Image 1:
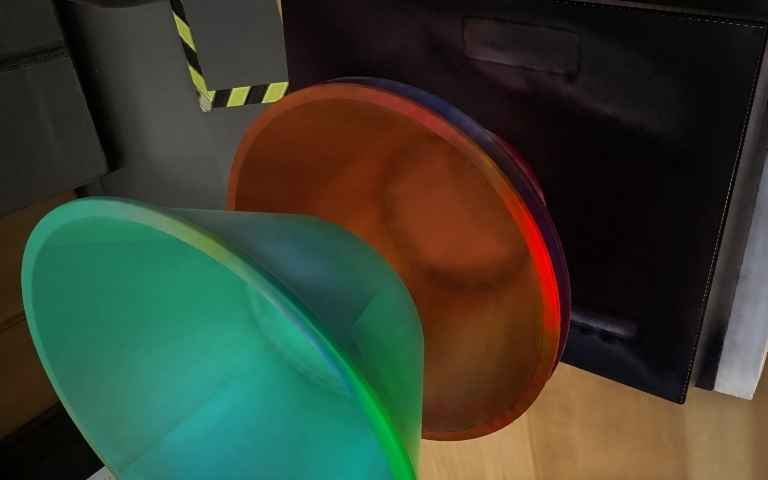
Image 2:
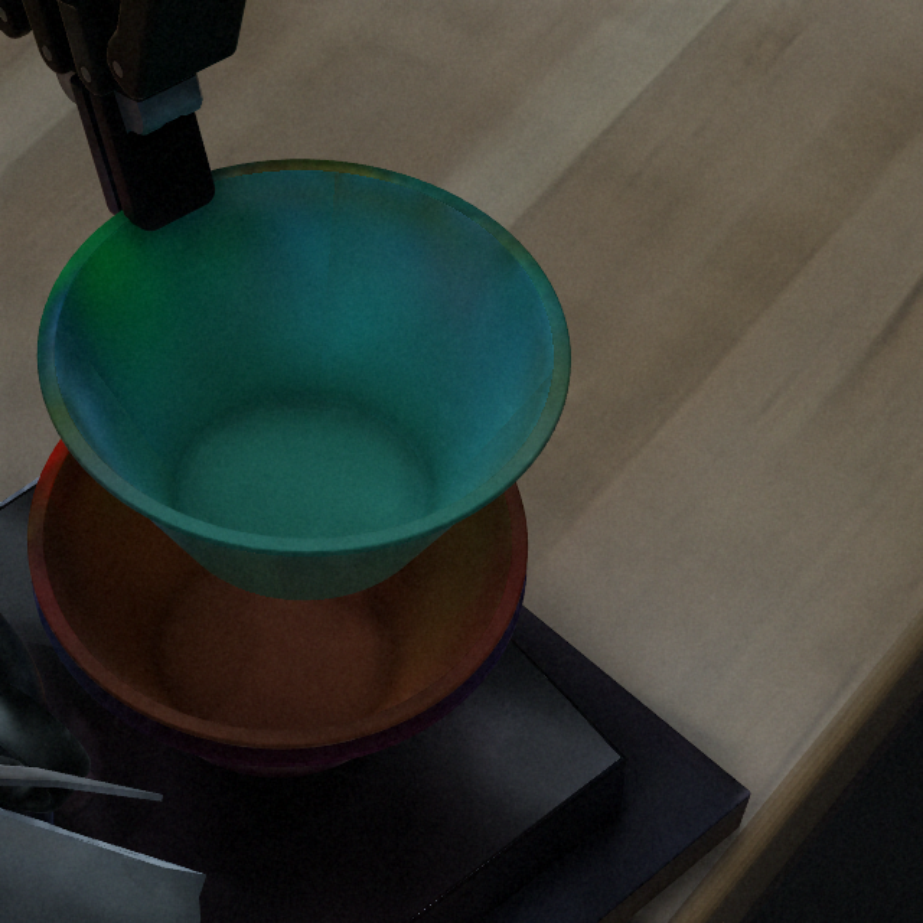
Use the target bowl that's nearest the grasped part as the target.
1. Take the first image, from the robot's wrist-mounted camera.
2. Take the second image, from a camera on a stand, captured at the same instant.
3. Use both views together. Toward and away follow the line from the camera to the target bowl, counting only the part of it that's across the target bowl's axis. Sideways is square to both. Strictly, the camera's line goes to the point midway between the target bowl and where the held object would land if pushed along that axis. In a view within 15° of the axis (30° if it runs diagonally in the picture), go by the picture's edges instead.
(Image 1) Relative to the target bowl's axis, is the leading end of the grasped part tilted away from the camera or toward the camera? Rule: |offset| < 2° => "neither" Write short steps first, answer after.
Leading end at (331, 308)
50 mm back along its center line: (216, 418)
If it were straight, that would be at (207, 409)
The difference has a component of 1.3 px toward the camera
At about 1.92 px/mm, that's 1.3 / 1.92 = 0.7 mm
Its rear end leans asin(0.7 / 50) = 1° that way, so its leading end points away from the camera
So: neither

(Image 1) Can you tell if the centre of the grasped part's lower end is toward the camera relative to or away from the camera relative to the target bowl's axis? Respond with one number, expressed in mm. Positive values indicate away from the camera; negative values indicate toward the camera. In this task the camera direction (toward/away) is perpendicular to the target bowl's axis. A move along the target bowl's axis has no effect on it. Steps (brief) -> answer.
Image 1: leading end at (331, 308), target bowl at (369, 278)
Image 2: leading end at (302, 500), target bowl at (278, 533)
Let g be the gap along the axis, d the offset away from image 1's camera, and s the offset downward in image 1
s ≈ -0.2 mm
In image 1 it looks 14.1 mm out along the axis: 0.73 g + 0.68 d = 14.1
In image 2 it looks 5.4 mm across the axis (right is positive): 1.0 d + 0.04 s = 5.4
Solving: g = 14.3 mm, d = 5.4 mm
So: 5.4

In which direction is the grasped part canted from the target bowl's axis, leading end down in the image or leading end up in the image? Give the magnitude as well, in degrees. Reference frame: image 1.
up, 3°
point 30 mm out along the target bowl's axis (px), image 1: (307, 329)
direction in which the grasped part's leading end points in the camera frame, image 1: [0.50, -0.46, 0.73]
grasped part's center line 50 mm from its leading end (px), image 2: (305, 359)
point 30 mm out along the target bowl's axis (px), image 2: (281, 458)
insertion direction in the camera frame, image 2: [-0.06, 0.60, 0.80]
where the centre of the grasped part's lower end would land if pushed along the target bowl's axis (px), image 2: (301, 535)
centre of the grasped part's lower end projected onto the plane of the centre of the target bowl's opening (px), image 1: (359, 285)
